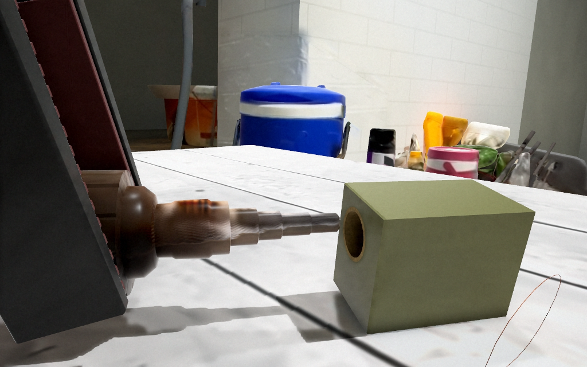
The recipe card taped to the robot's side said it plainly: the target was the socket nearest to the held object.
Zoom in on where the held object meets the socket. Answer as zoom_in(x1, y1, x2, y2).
zoom_in(250, 150, 410, 310)
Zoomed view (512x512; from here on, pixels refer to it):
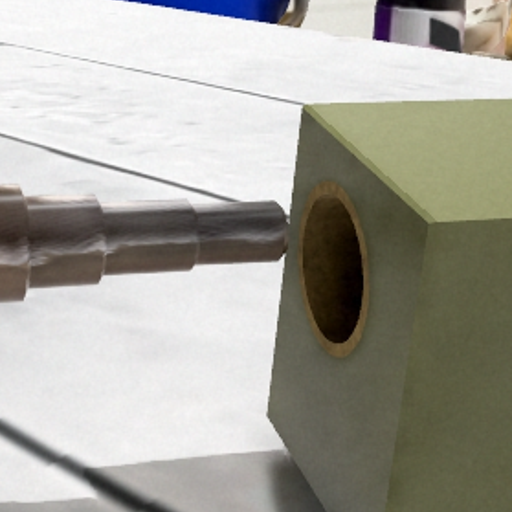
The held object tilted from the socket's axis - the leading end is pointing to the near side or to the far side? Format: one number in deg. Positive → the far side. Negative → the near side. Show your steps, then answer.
Leading end at [281, 230]
20 mm back along its center line: [70, 240]
If it were straight, that would be at [73, 241]
The difference has a component of 2.9 px to the far side
At about 2.37 px/mm, that's 2.9 / 2.37 = 1.2 mm
Its rear end leans asin(1.2 / 20) = 3° that way, so its leading end points to the near side
Answer: -3
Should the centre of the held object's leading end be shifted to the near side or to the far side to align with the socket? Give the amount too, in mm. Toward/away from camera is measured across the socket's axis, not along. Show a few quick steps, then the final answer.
Leading end at [281, 230], socket at [331, 268]
Gap along the axis ≈ 4.6 mm
Pushed straight in, it lands at [326, 228]
Its miss has a component of 1.5 px to the far side
Scale that way ≈ 4.21 px/mm
Offset = 1.5 / 4.21 = 0.4 mm
Answer: 0.4 mm to the near side
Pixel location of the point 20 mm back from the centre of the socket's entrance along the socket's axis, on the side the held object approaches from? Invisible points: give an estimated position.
[125, 281]
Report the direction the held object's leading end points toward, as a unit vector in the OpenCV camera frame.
[0.98, -0.03, 0.21]
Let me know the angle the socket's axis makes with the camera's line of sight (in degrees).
67
